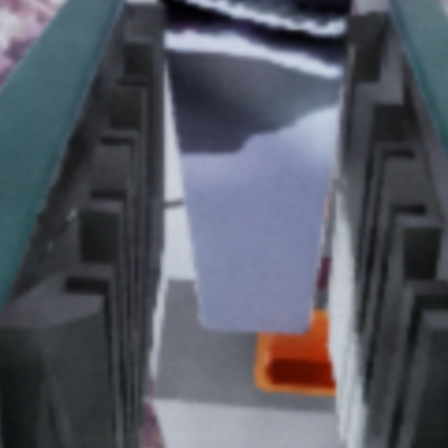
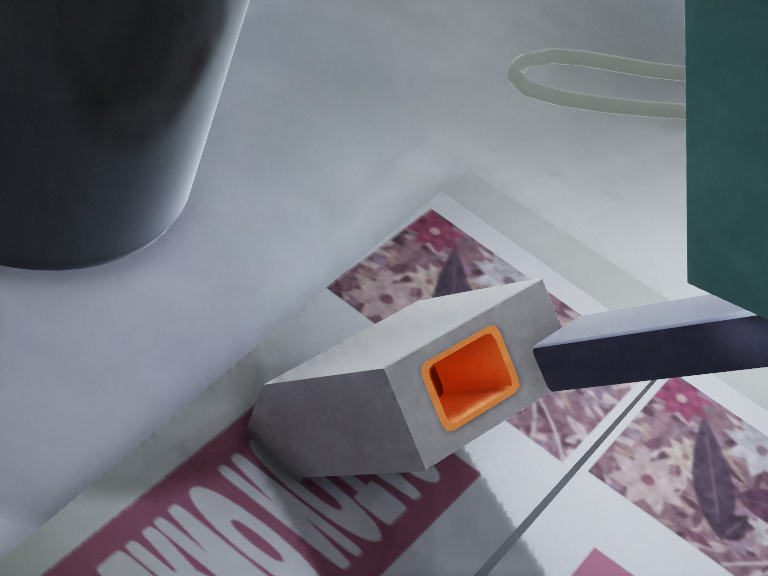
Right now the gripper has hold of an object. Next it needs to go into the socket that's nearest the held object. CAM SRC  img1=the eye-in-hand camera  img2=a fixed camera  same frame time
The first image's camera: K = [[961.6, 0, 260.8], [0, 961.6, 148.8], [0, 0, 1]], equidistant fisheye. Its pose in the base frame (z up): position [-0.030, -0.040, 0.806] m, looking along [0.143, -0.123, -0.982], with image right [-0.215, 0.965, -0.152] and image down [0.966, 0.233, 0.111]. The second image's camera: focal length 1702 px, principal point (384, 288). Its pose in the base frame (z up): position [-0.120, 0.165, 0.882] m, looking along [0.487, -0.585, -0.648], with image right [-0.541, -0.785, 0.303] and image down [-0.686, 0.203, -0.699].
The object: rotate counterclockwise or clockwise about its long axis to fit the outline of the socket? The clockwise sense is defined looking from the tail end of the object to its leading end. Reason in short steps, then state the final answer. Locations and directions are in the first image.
Across its leading end, its midline runs from (202, 300) to (311, 305)
Matched to the socket, that would run from (203, 298) to (311, 306)
So it's rolled about 2° counterclockwise
So: clockwise

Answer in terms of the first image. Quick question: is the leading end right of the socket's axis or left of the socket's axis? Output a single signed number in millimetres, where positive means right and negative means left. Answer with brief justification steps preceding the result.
Leading end at (257, 302), socket at (323, 352)
Gap along the axis ≈ 16.1 mm
Pushed straight in, it lands at (255, 339)
Its miss has a component of 69.1 px left
Scale that way ≈ 6.16 px/mm
Offset = 69.1 / 6.16 = 11.2 mm
So: -11.2

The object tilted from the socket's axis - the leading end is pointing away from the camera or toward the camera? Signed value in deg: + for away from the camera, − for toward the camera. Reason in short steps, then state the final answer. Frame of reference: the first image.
Leading end at (257, 302)
50 mm back along its center line: (257, 119)
If it were straight, that would be at (263, 117)
The difference has a component of 2.3 px toward the camera
At about 8.28 px/mm, that's 2.3 / 8.28 = 0.3 mm
Its tail end leans asin(0.3 / 50) = 0° that way
So: 0

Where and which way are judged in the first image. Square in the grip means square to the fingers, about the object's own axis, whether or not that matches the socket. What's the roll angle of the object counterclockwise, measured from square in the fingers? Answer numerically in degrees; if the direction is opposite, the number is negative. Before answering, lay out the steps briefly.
Across its leading end, its midline runs from (202, 300) to (311, 305)
Square in the fingers, that would run from (202, 301) to (311, 303)
So it's rolled about 2° clockwise
So: -2

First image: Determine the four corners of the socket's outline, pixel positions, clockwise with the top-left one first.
(270, 313), (380, 320), (378, 391), (264, 384)

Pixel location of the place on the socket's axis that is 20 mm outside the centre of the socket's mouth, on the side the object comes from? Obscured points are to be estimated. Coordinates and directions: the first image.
(334, 306)

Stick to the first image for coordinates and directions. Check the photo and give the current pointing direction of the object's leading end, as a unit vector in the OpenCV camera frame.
[0.00, 0.51, 0.86]

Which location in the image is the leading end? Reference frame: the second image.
(565, 353)

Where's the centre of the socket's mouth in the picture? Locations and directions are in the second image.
(471, 377)

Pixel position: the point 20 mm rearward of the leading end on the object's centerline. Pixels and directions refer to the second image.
(637, 343)

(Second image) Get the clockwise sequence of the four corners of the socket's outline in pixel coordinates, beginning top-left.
(426, 368), (491, 330), (514, 386), (450, 425)

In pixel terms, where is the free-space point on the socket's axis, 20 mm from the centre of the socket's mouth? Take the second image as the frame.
(536, 369)

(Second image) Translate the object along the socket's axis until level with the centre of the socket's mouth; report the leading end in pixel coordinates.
(512, 360)
